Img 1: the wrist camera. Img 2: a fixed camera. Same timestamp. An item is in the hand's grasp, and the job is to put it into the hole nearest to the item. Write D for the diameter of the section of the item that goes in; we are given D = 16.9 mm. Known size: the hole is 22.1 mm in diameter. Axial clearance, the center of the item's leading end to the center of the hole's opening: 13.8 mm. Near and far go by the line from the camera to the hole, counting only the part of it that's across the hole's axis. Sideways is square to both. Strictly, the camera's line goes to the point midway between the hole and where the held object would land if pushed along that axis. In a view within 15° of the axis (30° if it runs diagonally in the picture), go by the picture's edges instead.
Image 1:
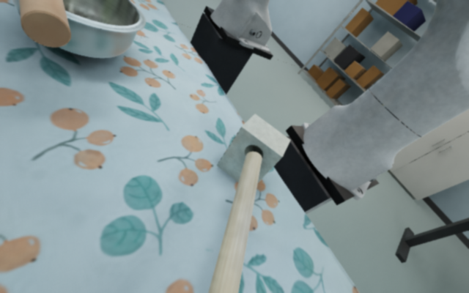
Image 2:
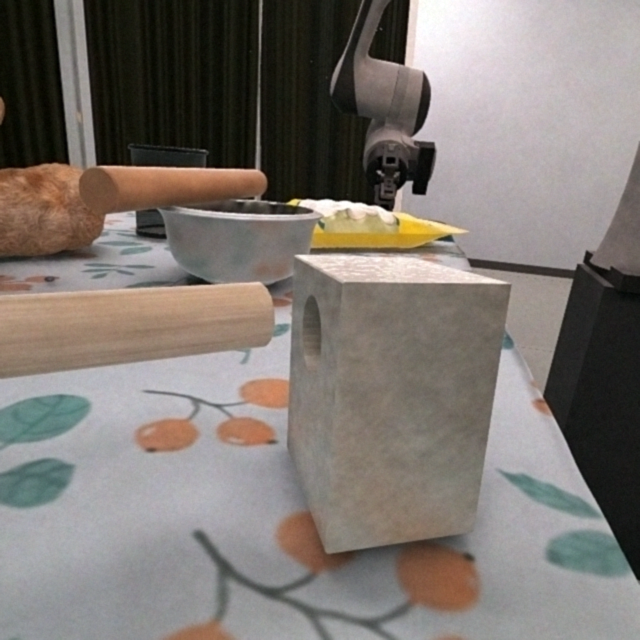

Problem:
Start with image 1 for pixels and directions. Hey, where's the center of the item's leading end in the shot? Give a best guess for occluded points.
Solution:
(253, 157)

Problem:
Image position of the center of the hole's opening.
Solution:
(253, 153)

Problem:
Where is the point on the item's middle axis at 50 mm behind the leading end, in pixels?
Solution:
(245, 194)

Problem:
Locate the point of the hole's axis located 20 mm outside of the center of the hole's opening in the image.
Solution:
(247, 163)

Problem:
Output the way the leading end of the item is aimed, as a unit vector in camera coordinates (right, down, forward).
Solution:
[0.22, -0.59, 0.78]

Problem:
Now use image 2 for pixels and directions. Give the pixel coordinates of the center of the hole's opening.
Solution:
(311, 334)

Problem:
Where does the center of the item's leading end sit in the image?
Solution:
(263, 314)

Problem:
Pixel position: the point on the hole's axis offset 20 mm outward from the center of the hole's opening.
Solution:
(238, 336)

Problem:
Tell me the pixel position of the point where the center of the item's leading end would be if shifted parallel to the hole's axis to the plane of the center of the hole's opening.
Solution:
(314, 314)

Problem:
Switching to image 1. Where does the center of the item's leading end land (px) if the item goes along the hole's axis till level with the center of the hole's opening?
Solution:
(258, 151)

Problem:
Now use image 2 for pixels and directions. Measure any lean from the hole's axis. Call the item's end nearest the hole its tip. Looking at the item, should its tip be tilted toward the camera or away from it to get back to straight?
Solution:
toward

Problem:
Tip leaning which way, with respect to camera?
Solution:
Away from the camera.

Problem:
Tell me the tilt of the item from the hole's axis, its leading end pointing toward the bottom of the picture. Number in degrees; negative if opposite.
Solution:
-5

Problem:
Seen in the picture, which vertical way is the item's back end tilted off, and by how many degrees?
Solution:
Down, 5°

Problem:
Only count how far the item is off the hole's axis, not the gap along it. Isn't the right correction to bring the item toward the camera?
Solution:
No

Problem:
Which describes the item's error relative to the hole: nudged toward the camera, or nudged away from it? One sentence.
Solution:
It's nudged toward the camera.
